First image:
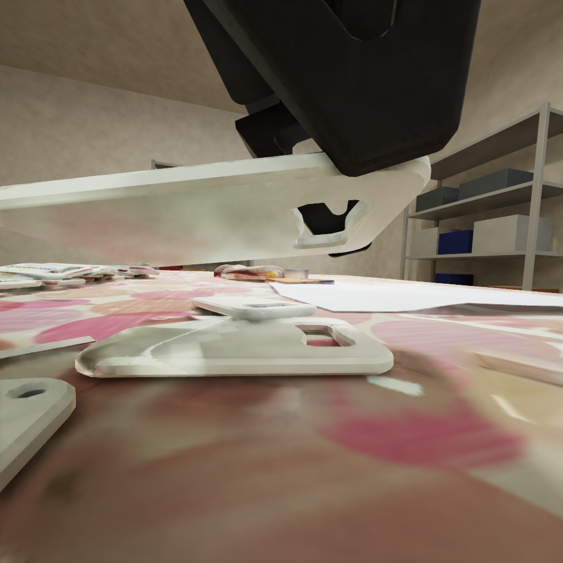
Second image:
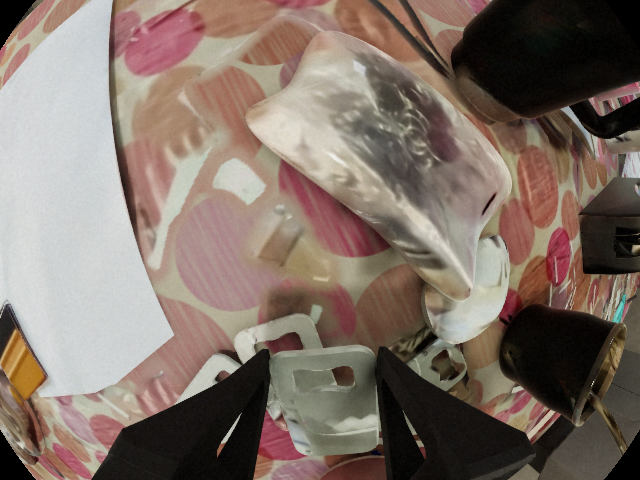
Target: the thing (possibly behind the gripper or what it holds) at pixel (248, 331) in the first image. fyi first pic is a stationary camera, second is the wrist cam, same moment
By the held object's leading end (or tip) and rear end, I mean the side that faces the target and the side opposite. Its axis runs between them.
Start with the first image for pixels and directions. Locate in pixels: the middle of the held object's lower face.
[228, 239]

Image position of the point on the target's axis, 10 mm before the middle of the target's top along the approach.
[249, 302]

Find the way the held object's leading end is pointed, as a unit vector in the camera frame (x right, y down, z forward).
[0.06, 0.99, -0.15]

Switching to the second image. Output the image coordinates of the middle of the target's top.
[293, 382]

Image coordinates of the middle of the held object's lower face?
[330, 409]

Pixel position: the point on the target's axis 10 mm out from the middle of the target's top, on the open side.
[294, 391]

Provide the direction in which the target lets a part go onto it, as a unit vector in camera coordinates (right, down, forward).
[-0.14, -0.04, 0.99]

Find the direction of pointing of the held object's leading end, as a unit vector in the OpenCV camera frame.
[0.04, -0.18, 0.98]

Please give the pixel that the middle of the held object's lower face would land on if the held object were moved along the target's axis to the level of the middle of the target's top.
[321, 380]

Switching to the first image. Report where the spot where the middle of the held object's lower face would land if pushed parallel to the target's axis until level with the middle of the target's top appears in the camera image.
[226, 348]

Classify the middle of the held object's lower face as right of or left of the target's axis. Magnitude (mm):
6.7 mm left

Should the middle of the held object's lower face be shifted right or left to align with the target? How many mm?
6.7 mm right

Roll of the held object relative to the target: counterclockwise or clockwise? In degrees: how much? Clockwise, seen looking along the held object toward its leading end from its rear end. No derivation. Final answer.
10° clockwise

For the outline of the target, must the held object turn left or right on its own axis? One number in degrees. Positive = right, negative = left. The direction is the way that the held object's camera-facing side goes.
10

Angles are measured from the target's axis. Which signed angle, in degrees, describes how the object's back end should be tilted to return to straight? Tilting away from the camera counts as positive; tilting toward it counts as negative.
-13°

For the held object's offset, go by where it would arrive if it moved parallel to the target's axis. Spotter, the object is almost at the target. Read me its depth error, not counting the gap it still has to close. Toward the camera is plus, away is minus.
+15.9 mm

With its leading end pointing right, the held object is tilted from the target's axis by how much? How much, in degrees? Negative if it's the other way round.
3

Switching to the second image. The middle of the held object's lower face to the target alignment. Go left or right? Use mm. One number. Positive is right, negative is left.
-17.2

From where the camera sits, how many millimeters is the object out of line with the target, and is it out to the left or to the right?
17.2 mm, to the right
